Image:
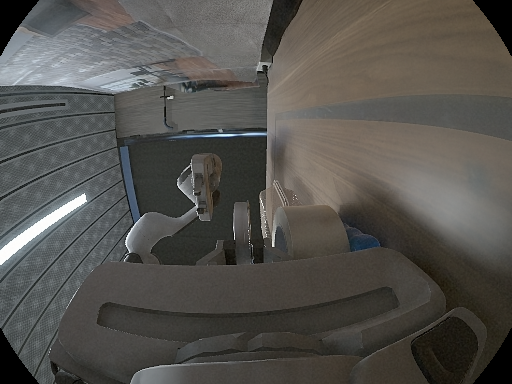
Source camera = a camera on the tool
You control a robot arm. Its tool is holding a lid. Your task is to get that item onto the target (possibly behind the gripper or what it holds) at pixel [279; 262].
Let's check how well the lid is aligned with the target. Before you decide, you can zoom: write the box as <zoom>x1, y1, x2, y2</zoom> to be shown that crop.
<zoom>150, 80, 410, 340</zoom>
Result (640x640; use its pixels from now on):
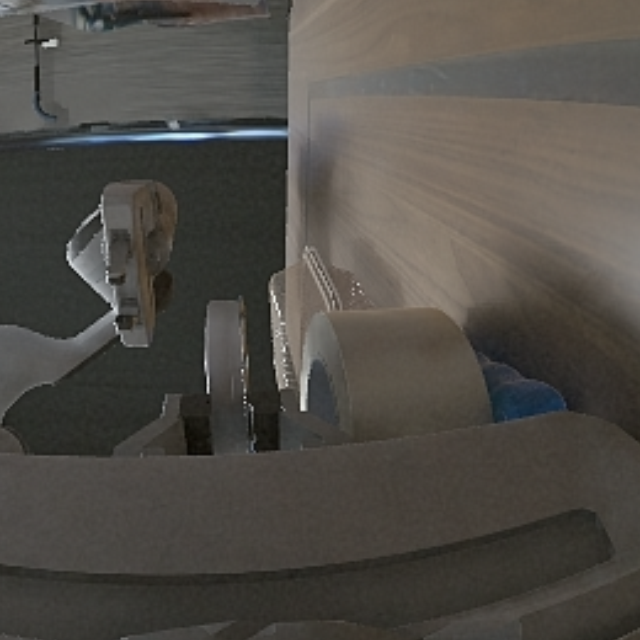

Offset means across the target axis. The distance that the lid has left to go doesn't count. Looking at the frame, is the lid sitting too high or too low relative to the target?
Too high

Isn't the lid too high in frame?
Yes

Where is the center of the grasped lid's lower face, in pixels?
(248, 400)

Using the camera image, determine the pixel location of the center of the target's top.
(319, 450)

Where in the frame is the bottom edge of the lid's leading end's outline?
(254, 505)

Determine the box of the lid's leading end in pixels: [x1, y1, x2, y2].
[242, 296, 255, 505]

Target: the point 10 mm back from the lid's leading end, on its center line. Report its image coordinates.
(223, 401)

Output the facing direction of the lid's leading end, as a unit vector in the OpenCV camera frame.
[1.00, -0.04, 0.07]

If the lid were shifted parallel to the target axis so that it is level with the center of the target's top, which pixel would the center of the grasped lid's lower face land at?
(317, 397)
